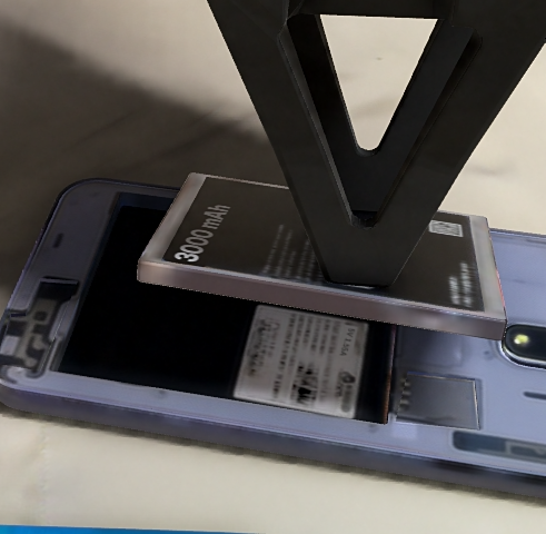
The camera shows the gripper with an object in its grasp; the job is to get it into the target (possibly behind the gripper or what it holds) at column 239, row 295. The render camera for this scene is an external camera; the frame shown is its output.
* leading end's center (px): [325, 255]
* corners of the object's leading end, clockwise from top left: [188, 188], [483, 233], [503, 343], [135, 281]
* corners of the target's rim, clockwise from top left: [120, 190], [408, 228], [388, 426], [48, 371]
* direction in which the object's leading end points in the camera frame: [-0.09, 0.91, 0.41]
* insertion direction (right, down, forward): [0.01, 0.71, 0.71]
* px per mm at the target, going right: 4.0
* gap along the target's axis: 15.1 mm
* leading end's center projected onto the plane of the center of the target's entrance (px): [320, 298]
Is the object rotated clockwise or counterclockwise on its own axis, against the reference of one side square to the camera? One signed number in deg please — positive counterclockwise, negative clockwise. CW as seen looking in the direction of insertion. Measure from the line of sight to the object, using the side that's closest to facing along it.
0
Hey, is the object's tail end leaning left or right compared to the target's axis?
right
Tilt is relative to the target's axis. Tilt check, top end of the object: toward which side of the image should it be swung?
Left
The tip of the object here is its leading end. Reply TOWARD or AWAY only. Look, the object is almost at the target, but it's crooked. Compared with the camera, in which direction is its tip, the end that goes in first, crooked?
TOWARD
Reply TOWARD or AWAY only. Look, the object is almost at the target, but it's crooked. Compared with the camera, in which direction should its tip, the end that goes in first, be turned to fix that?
AWAY
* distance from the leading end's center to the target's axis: 20.3 mm
